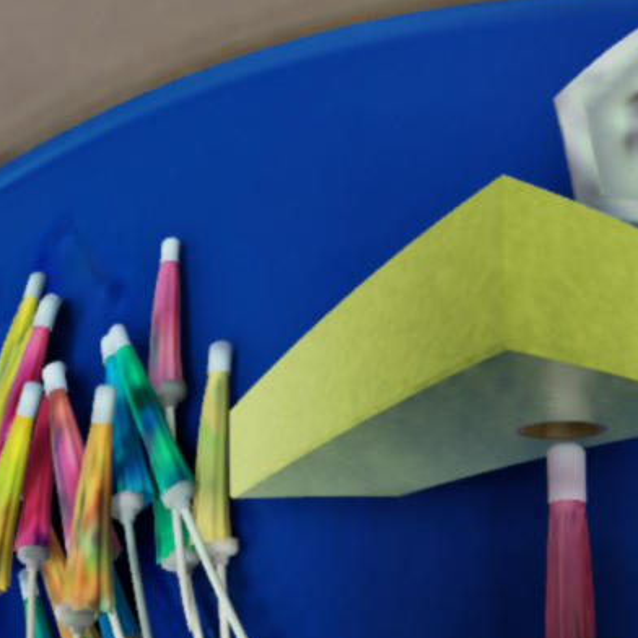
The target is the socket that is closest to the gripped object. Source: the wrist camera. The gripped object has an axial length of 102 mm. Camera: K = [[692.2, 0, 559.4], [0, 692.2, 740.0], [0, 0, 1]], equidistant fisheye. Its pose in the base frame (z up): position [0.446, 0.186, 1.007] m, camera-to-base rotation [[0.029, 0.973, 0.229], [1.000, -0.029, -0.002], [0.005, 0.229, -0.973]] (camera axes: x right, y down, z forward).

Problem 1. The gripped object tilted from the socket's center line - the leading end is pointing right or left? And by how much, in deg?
0°
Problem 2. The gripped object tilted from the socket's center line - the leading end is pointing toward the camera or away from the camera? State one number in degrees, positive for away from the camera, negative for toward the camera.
4
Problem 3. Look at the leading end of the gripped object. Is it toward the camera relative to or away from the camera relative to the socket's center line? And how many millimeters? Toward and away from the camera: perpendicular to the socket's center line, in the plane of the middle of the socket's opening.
Away, 1.7 mm
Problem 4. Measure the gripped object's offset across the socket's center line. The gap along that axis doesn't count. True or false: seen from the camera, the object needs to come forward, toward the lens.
True
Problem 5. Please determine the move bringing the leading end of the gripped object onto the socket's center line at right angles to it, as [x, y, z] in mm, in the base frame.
[0.0, -0.5, 1.6]
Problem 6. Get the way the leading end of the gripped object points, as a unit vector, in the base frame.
[-1.00, 0.01, -0.07]
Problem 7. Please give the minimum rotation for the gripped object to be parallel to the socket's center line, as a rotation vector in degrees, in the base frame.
[0, 4, 0]
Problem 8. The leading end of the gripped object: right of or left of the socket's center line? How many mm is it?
Right, 0.5 mm
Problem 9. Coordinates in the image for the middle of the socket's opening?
(561, 430)
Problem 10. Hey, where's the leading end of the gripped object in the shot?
(566, 444)
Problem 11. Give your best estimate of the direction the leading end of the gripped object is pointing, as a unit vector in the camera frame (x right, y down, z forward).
[-0.02, -0.99, -0.16]
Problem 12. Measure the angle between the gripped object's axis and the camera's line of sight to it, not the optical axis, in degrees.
74°
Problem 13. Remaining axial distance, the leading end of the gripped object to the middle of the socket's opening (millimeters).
1.6 mm
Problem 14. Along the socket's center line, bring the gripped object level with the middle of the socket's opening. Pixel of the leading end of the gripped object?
(565, 432)
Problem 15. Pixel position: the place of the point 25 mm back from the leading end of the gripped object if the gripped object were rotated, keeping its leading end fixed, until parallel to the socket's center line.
(571, 626)
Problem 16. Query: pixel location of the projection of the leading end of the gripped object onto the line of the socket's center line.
(562, 441)
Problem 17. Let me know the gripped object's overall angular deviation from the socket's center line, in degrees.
4°
